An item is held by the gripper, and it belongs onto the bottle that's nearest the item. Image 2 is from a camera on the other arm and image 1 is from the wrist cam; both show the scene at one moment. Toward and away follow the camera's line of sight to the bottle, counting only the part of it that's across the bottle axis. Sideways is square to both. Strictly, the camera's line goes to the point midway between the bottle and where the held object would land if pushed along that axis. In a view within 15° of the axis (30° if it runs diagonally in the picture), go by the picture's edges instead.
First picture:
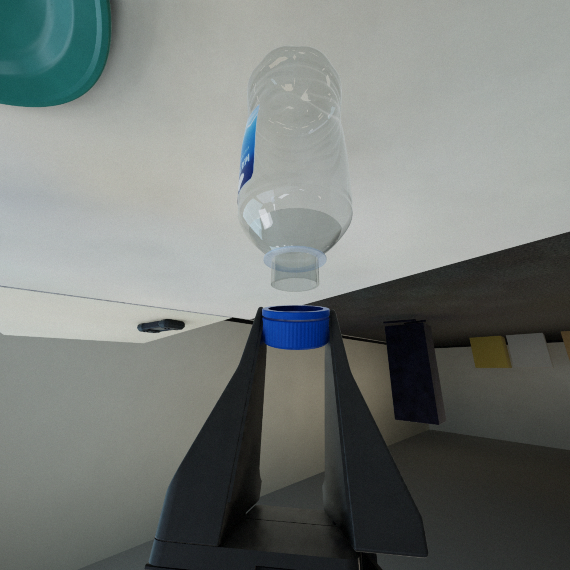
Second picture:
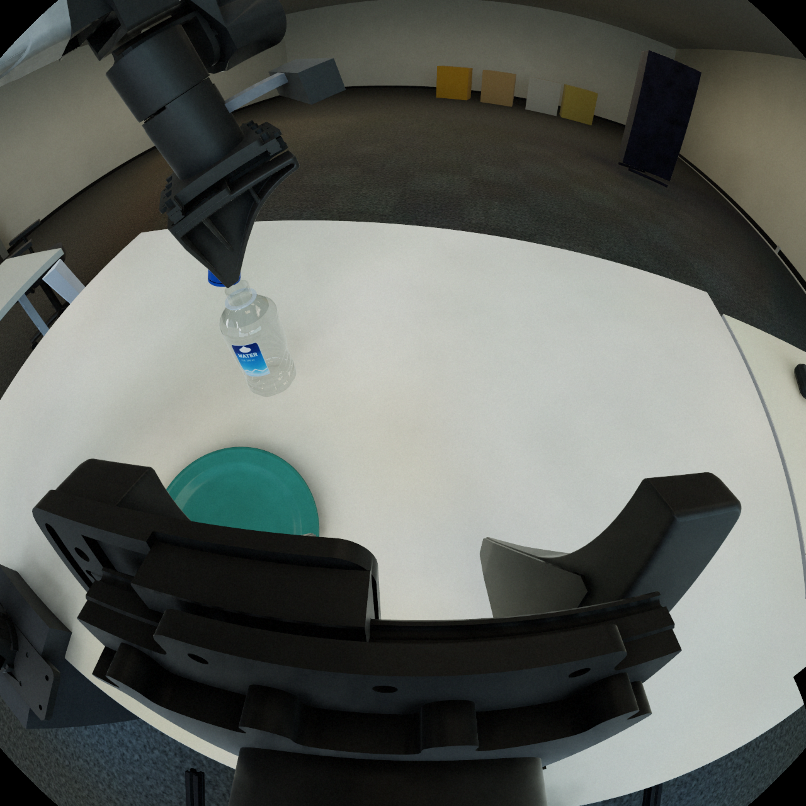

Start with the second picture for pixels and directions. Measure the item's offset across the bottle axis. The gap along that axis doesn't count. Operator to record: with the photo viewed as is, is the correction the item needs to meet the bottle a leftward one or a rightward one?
Rightward

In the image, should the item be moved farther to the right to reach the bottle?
Yes

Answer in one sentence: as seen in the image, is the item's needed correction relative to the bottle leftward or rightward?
Its needed correction is rightward.

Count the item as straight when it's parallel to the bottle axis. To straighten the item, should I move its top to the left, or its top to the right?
Top to the left

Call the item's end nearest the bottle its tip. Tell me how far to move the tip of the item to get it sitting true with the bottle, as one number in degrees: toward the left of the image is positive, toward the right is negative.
-19°

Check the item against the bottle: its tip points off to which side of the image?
Left
